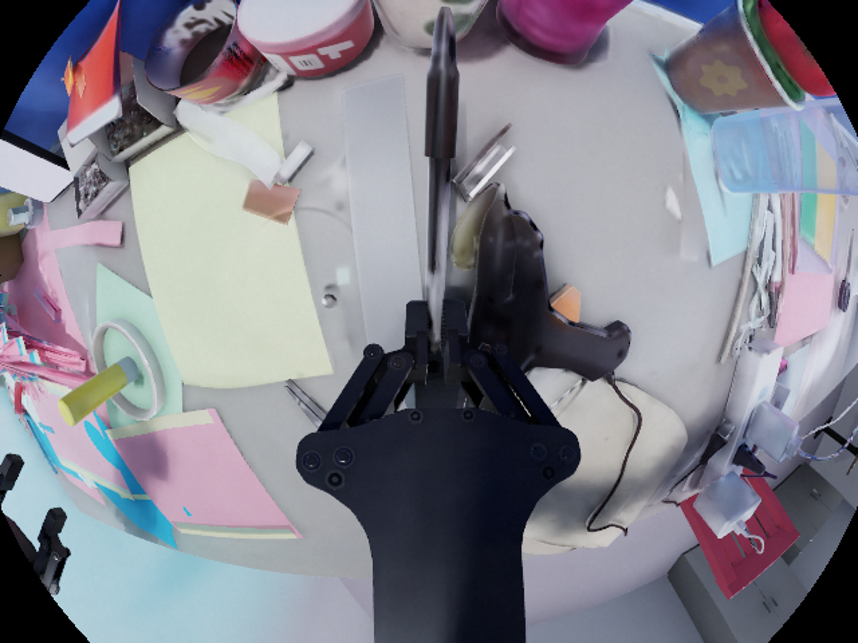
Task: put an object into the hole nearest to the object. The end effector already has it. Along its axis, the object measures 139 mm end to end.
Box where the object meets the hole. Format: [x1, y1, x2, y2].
[380, 280, 520, 420]
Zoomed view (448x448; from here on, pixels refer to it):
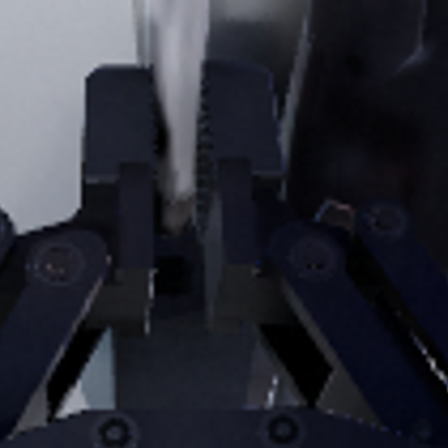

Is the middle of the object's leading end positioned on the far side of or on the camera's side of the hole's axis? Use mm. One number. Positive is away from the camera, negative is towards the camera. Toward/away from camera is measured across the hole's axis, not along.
3.0

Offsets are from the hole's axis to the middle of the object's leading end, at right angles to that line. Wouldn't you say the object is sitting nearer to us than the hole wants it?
No

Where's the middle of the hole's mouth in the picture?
(170, 275)

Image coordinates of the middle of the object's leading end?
(168, 224)

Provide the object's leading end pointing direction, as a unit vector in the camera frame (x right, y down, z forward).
[-0.02, 0.79, 0.61]

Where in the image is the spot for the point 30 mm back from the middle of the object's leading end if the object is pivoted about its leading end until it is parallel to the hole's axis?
(174, 54)

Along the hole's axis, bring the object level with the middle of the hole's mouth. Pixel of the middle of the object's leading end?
(167, 260)
